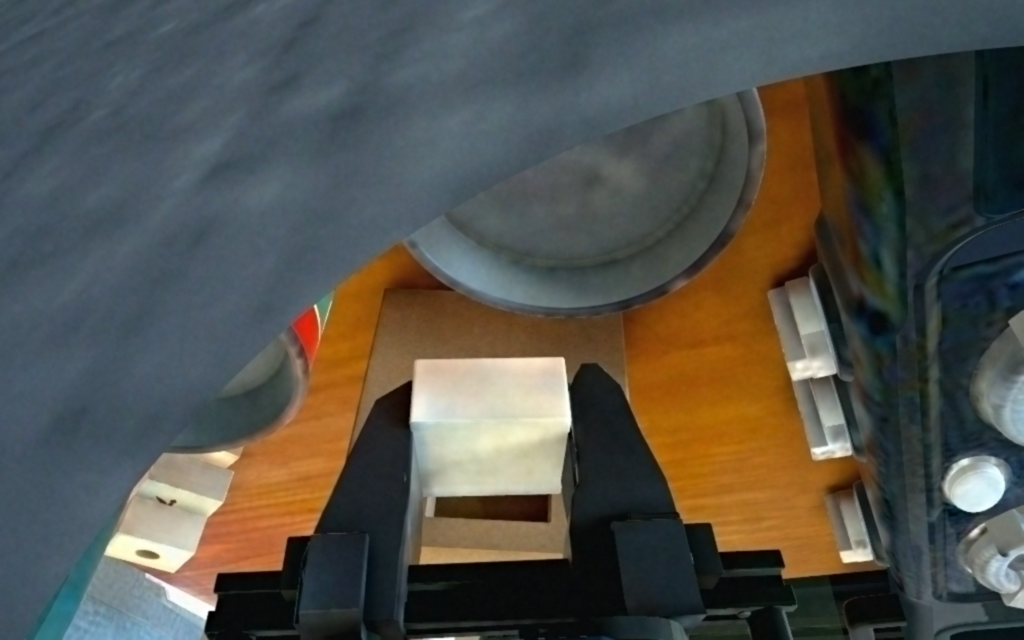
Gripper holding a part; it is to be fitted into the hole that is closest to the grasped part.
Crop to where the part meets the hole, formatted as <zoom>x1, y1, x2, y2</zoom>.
<zoom>340, 330, 590, 580</zoom>
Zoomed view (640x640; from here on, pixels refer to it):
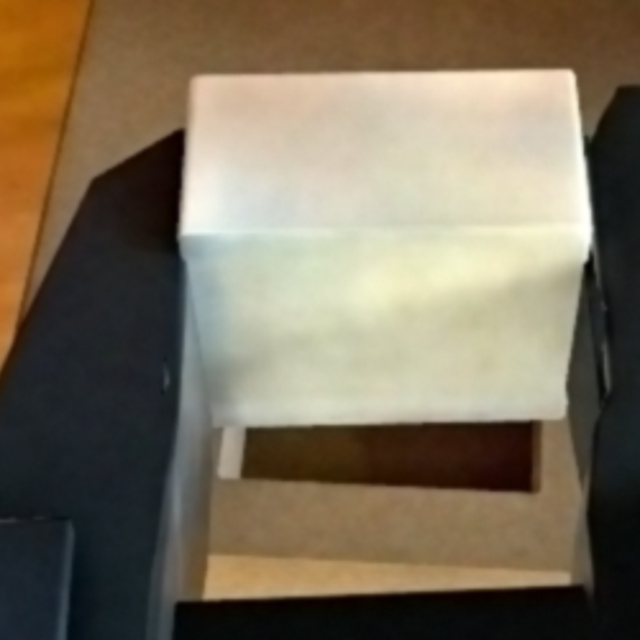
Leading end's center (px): (386, 346)
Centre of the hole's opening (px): (384, 409)
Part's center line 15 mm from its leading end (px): (385, 252)
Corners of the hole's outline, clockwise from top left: (237, 329), (542, 344), (541, 493), (217, 477)
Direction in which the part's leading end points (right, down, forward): [-0.02, 0.67, 0.74]
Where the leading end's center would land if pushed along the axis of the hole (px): (387, 460)
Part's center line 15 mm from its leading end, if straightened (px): (385, 255)

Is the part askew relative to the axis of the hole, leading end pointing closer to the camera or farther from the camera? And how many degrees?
1° closer

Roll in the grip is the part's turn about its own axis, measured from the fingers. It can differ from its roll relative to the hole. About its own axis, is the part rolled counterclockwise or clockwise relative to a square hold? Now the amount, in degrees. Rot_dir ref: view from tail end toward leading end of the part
1° clockwise

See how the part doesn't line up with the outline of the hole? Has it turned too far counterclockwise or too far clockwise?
counterclockwise

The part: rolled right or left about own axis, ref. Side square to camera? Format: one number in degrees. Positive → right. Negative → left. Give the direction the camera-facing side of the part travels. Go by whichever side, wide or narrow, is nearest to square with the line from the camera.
0

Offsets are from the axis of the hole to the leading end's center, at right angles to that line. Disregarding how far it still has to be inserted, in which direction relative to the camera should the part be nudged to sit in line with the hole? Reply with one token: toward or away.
away

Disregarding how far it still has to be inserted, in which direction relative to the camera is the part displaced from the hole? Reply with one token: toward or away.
toward
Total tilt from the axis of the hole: 1°
